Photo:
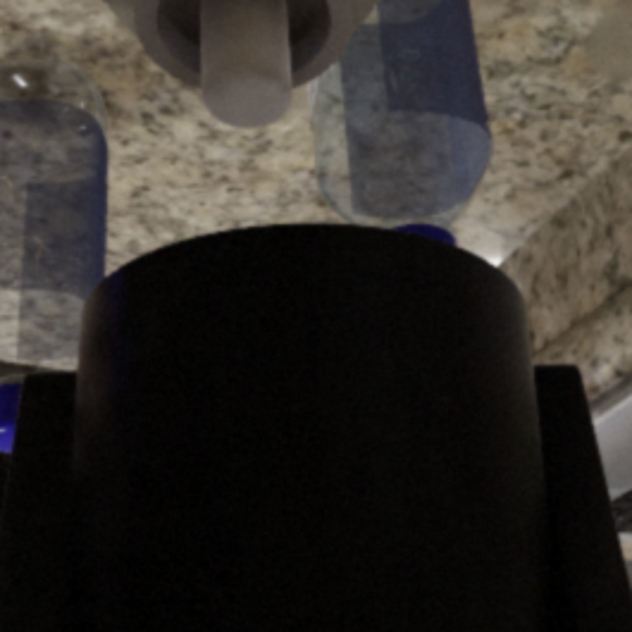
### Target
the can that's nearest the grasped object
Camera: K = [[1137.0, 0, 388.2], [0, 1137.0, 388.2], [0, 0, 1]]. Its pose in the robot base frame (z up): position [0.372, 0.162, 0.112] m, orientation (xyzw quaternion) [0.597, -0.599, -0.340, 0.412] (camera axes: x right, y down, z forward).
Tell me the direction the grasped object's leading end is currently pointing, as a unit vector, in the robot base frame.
[0.07, -0.03, -1.00]

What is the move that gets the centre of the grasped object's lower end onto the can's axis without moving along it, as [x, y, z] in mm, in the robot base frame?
[-3.1, 5.8, 0.0]

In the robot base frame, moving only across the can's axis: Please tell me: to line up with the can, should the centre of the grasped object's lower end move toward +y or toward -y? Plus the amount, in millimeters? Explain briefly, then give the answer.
Move to the right ≈ -5.8 mm, along [-0.01, -1.00, 0.00]
Move away from the viewer ≈ 3.1 mm, along [-1.00, 0.01, 0.00]
y: -5.8 × -1.0 + 3.1 × 0.01 = 5.8 mm
Final answer: 5.8 mm +y

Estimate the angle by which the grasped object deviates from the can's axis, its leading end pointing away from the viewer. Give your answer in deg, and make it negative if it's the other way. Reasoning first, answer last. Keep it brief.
If it were straight, the grasped object would be seen about 61° from end-on
It's seen about 65° from end-on
Its rear end leans 65 - 61 = 4° away from the viewer, so its leading end points toward the viewer
Final answer: -4

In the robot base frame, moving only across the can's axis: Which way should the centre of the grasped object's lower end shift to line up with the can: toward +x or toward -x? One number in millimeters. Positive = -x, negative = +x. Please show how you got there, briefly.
Move to the right ≈ -5.8 mm, along [-0.01, -1.00, 0.00]
Move away from the viewer ≈ 3.1 mm, along [-1.00, 0.01, 0.00]
x: -5.8 × -0.01 + 3.1 × -1.0 = -3.0 mm
Final answer: 3.0

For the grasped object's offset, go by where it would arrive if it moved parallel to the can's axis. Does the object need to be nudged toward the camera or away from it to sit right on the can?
Away from it

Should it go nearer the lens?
No

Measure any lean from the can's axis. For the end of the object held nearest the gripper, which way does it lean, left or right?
left

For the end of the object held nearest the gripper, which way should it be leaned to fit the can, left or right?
right
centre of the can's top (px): [248, 104]
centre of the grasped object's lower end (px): [307, 332]
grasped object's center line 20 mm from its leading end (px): [311, 496]
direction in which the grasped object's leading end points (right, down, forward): [-0.05, -0.93, 0.37]
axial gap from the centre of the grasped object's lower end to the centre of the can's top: 36.6 mm
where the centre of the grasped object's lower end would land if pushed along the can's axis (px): [291, 87]
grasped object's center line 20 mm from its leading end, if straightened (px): [317, 492]
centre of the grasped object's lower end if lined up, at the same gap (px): [258, 347]
